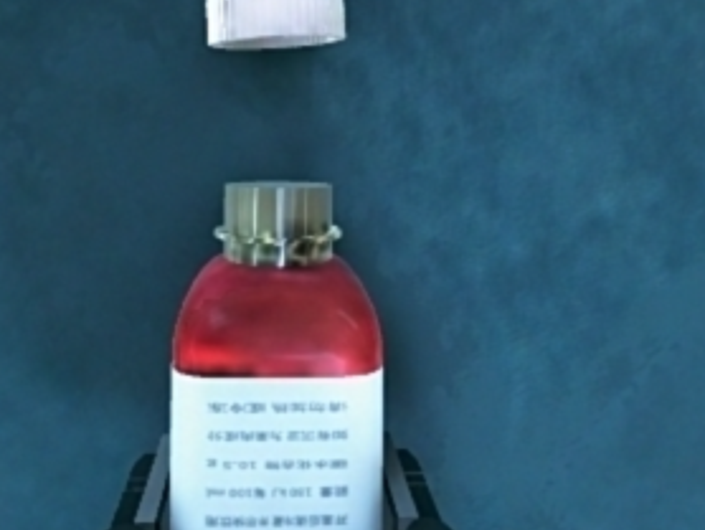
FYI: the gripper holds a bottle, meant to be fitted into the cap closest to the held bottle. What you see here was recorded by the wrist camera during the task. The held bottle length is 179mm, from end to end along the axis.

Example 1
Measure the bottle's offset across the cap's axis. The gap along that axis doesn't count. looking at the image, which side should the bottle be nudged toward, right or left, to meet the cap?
right
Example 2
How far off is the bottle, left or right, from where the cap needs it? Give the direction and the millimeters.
2.3 mm left
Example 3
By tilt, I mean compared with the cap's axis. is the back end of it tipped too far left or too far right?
left
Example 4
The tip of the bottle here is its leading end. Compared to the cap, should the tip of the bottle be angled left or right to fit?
Left.
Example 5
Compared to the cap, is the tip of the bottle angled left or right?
Right.
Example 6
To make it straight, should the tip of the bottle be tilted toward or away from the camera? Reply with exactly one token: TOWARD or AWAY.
TOWARD
